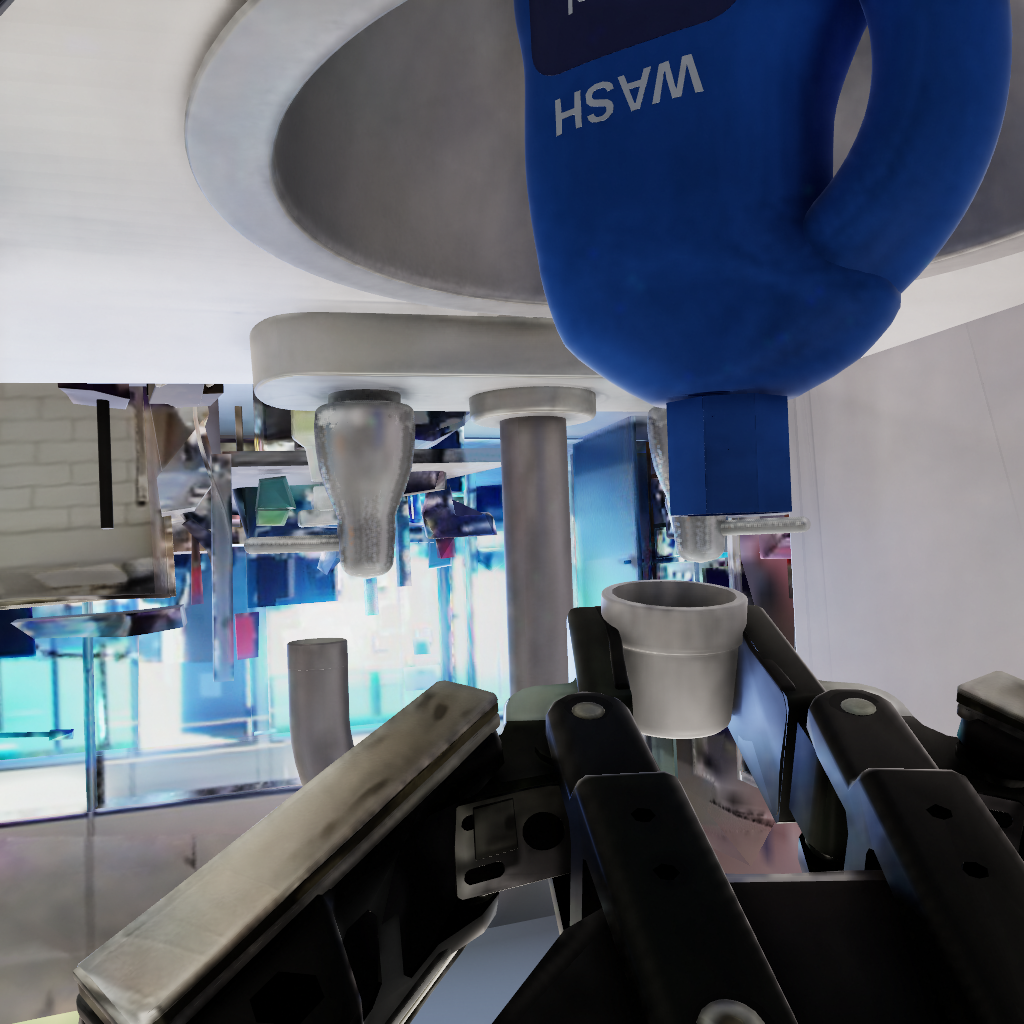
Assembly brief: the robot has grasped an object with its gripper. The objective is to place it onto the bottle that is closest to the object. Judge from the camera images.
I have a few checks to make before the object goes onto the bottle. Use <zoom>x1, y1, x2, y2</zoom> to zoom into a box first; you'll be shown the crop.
<zoom>470, 420, 870, 820</zoom>
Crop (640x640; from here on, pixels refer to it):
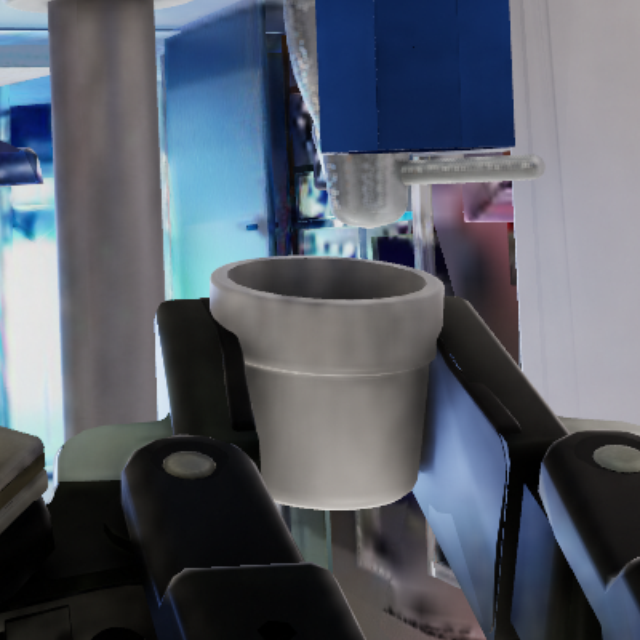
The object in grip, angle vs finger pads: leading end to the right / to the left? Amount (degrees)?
right, 1.2°
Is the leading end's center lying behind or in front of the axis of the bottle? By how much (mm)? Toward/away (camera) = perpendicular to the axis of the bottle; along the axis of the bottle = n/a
Unclear from this view: probably between 8 mm behind and 24 mm behind. A closer look or another angle would help.
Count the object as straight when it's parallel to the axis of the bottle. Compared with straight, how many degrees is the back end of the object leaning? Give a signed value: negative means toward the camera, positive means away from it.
+8.5°
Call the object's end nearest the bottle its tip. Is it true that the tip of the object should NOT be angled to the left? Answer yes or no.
no
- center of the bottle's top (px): (415, 151)
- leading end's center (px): (325, 277)
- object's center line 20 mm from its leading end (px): (320, 452)
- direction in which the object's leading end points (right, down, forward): [0.01, -0.99, -0.12]
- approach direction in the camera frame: [-0.04, -1.00, 0.04]
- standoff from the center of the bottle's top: 13 mm
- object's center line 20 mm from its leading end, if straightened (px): (334, 460)
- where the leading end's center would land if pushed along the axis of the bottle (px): (320, 158)
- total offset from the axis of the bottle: 15 mm
